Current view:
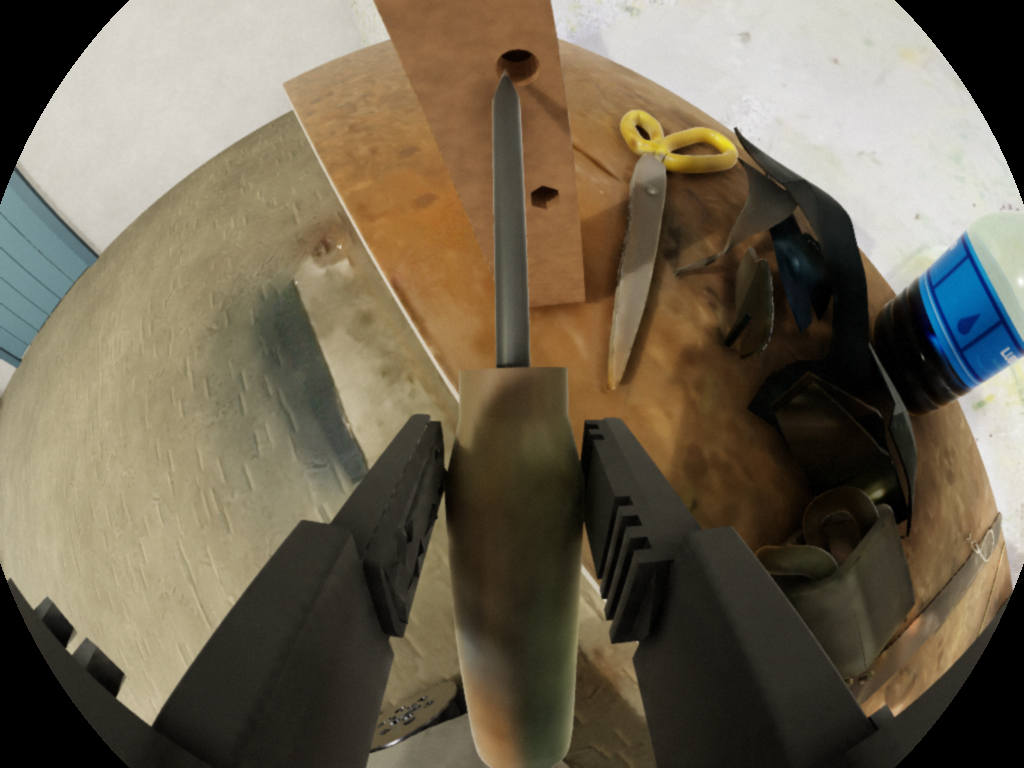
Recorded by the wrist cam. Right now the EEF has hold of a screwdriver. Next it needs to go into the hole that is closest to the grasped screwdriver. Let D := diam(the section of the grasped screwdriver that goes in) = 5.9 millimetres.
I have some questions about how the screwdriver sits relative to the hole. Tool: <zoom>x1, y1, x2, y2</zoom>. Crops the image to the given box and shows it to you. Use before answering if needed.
<zoom>450, 20, 590, 160</zoom>
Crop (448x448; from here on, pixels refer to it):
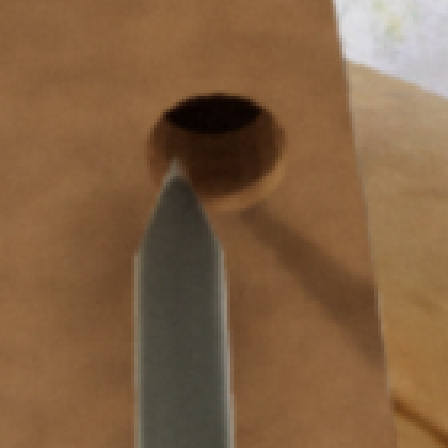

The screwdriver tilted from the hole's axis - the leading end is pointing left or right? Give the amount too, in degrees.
0.3° left

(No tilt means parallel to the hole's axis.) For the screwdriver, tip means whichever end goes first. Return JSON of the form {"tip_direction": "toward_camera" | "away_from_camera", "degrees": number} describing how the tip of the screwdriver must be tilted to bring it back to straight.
{"tip_direction": "away_from_camera", "degrees": 21.3}

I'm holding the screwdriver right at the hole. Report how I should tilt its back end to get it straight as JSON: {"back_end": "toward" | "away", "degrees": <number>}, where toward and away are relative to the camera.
{"back_end": "toward", "degrees": 21.3}

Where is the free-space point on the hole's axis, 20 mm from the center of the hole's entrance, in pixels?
[225, 257]

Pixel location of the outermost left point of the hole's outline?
[144, 157]

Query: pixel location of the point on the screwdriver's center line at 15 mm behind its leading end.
[181, 285]

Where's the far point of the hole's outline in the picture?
[219, 213]

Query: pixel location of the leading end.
[176, 150]

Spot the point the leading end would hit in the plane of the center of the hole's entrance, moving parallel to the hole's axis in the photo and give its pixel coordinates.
[176, 150]

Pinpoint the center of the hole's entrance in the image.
[217, 154]

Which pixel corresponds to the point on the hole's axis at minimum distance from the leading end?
[217, 155]

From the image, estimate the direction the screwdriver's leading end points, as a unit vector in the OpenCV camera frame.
[-0.03, -1.00, 0.00]

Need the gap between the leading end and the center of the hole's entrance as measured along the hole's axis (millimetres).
0.2
